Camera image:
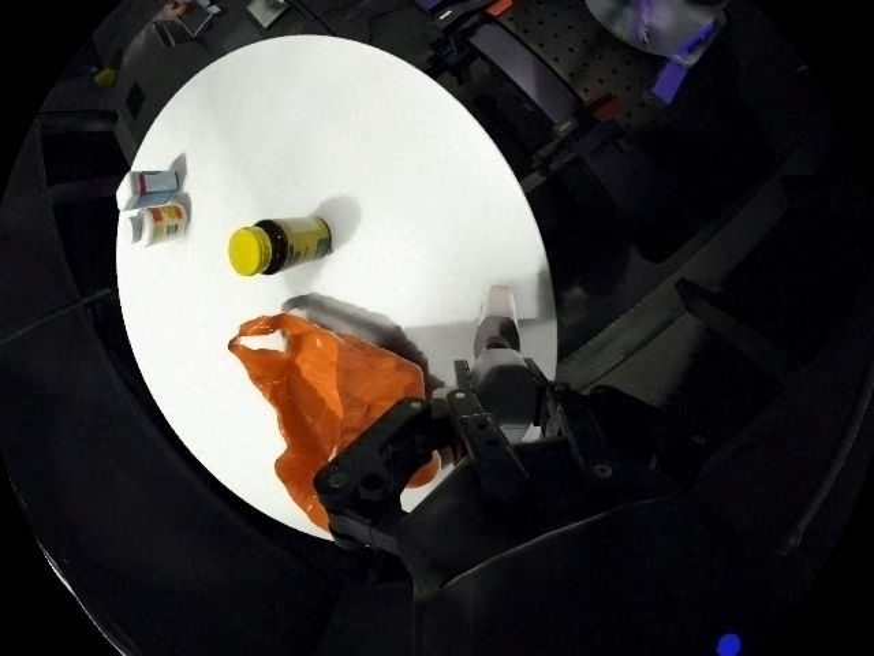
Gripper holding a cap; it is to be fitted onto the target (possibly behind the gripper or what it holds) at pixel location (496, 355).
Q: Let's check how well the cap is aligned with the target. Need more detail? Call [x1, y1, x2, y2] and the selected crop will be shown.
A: [420, 310, 560, 450]
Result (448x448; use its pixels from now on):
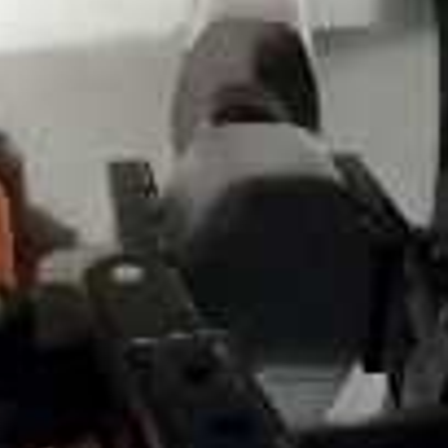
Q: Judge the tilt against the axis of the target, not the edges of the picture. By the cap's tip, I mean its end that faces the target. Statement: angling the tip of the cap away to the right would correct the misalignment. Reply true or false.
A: true
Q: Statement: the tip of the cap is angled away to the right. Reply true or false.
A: false
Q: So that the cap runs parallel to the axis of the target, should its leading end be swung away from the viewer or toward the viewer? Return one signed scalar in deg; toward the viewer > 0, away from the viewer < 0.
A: 4
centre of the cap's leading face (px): [245, 254]
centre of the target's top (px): [242, 146]
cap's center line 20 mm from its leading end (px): [270, 320]
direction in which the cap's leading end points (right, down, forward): [-0.01, -0.29, 0.96]
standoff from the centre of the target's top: 41.9 mm
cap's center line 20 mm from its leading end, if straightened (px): [238, 326]
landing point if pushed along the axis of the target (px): [254, 144]
